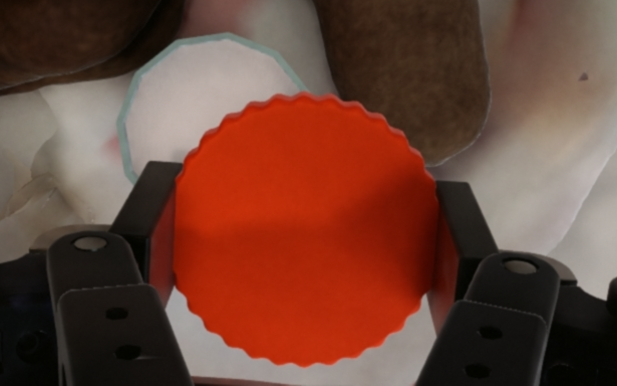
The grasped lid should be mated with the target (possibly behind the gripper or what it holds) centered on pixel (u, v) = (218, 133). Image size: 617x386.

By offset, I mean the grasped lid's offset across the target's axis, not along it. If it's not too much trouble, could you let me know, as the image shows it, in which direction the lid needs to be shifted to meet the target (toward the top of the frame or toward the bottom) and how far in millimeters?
Toward the top of the frame, 15.8 mm
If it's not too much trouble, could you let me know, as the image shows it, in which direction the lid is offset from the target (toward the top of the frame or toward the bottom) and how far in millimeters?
Toward the bottom of the frame, 15.8 mm
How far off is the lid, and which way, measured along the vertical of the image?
15.8 mm toward the bottom
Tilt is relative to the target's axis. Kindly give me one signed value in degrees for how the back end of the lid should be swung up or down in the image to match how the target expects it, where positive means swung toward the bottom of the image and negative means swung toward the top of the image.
-7.4°
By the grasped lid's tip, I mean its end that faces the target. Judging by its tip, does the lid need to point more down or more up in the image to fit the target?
down
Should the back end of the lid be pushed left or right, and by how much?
Right, 4.8°
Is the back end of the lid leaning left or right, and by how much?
Left, 4.8°
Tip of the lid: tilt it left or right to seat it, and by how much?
Left by 4.8°
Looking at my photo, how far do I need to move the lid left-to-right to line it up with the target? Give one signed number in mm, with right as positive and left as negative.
-17.0 mm
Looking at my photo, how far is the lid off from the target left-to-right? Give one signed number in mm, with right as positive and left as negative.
+17.0 mm
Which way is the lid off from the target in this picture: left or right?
right
